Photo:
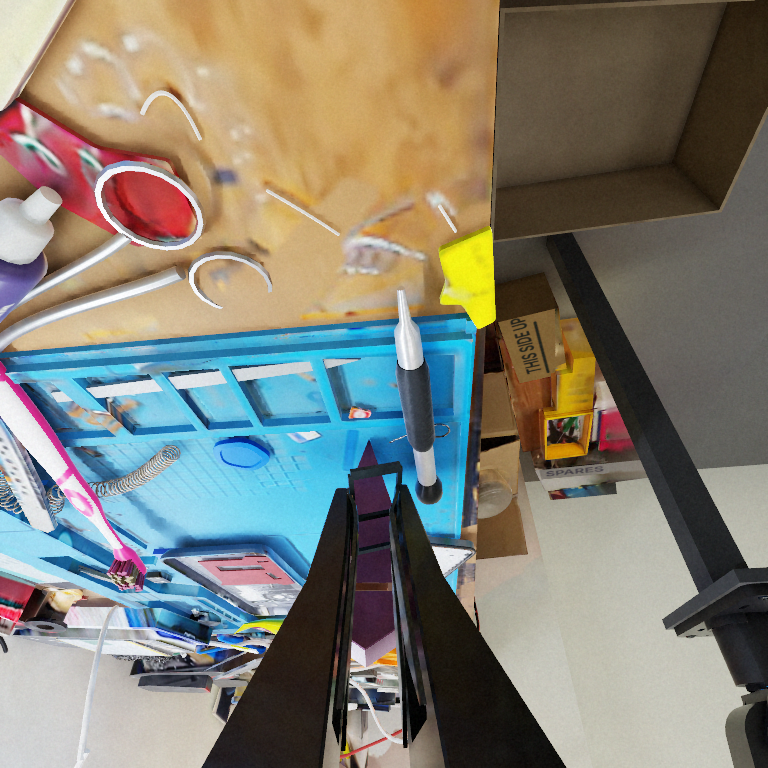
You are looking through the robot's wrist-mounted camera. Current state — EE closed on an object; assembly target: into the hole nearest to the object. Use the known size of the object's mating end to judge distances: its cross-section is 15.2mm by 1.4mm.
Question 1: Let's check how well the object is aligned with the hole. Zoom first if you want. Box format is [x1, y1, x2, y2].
[290, 420, 500, 630]
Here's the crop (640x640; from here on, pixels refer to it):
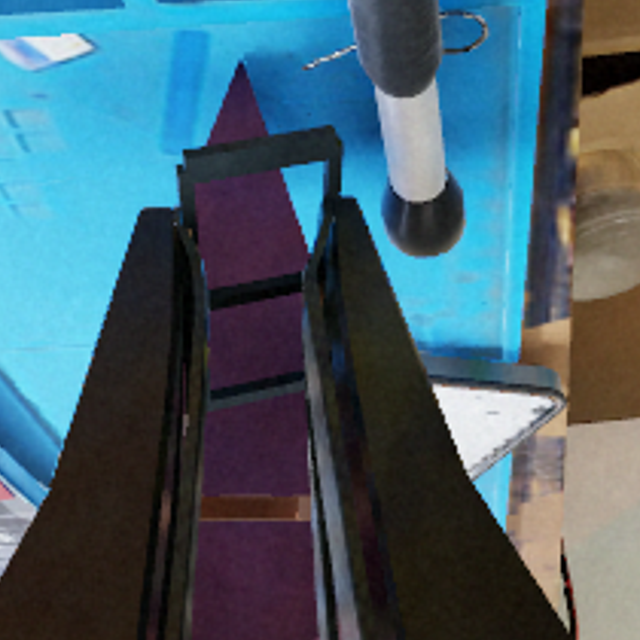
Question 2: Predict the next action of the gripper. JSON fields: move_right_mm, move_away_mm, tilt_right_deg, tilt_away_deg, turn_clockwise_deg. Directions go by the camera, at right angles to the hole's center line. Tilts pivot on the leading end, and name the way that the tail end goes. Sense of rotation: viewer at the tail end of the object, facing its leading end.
{"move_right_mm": -3.6, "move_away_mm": -2.5, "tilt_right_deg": 0, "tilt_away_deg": -22, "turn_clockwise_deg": 15}
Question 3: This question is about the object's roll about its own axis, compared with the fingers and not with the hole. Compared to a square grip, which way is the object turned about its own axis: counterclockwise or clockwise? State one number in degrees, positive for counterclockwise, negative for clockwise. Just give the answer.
14
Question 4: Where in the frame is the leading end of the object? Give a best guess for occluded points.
(263,394)
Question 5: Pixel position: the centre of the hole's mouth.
(231,508)
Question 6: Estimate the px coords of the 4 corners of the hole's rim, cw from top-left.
(164,497), (298,497), (299,519), (163,519)
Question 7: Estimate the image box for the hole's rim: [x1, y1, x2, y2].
[163, 497, 299, 519]
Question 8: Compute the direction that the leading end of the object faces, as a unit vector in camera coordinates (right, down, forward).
[-0.01, 0.89, 0.46]
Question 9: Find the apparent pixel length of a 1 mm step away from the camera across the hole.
8.8
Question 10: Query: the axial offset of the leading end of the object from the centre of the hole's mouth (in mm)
32.0 mm
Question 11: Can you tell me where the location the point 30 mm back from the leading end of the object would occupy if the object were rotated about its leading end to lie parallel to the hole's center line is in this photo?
(265,271)
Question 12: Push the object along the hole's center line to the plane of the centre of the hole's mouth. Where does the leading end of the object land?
(260,486)
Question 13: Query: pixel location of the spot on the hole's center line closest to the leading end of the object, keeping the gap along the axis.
(228,419)
